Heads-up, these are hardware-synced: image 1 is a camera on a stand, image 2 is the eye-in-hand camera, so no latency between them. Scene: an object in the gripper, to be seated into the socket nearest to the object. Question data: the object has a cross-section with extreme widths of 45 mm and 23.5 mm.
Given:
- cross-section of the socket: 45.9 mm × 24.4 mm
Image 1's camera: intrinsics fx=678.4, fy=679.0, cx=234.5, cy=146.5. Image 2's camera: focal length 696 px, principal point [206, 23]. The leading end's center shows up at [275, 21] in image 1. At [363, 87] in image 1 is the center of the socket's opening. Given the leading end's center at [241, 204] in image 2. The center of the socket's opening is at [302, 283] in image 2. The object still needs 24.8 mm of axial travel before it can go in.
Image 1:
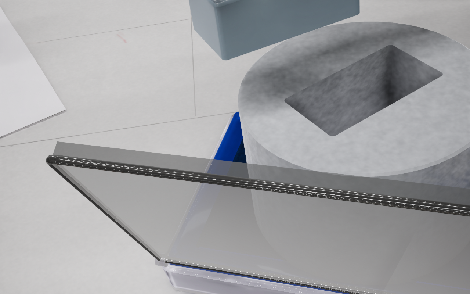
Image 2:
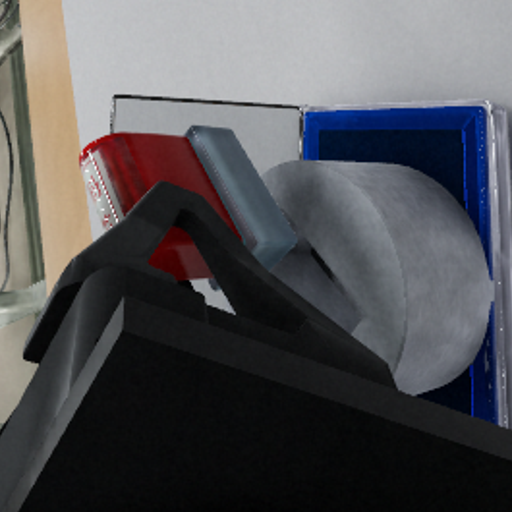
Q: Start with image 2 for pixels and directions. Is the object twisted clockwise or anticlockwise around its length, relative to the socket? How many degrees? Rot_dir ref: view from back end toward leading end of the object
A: 8.5° clockwise
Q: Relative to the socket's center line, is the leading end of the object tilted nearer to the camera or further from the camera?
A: further
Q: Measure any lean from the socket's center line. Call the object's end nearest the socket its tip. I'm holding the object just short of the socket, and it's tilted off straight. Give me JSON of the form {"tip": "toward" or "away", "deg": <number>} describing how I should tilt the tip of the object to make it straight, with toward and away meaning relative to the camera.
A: {"tip": "toward", "deg": 2.7}
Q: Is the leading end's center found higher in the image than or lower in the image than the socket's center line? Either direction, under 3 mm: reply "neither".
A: higher
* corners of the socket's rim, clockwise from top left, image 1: [282, 100], [390, 44], [444, 74], [332, 137]
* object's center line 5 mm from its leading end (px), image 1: [274, 6]
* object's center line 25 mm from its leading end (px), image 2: [183, 204]
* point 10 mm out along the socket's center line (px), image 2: [281, 285]
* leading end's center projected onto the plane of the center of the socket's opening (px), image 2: [294, 203]
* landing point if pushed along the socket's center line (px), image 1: [282, 88]
